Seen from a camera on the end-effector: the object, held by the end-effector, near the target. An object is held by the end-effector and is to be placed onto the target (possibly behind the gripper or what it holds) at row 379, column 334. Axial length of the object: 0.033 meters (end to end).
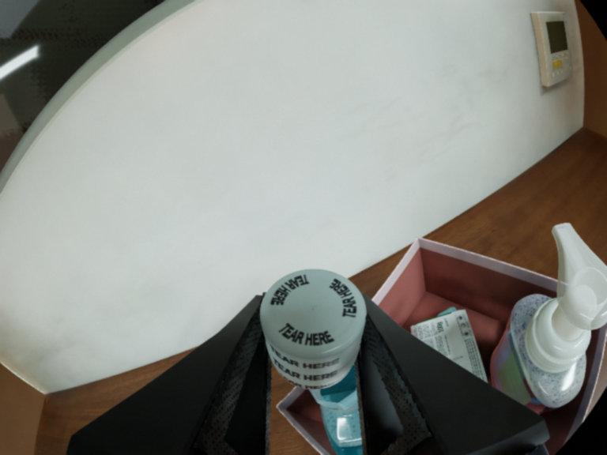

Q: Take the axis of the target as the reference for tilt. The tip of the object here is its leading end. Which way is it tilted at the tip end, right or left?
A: left

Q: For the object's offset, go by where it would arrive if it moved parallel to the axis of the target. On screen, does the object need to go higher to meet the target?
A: No

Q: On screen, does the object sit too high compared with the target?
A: Yes

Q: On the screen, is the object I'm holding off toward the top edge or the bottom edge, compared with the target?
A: top
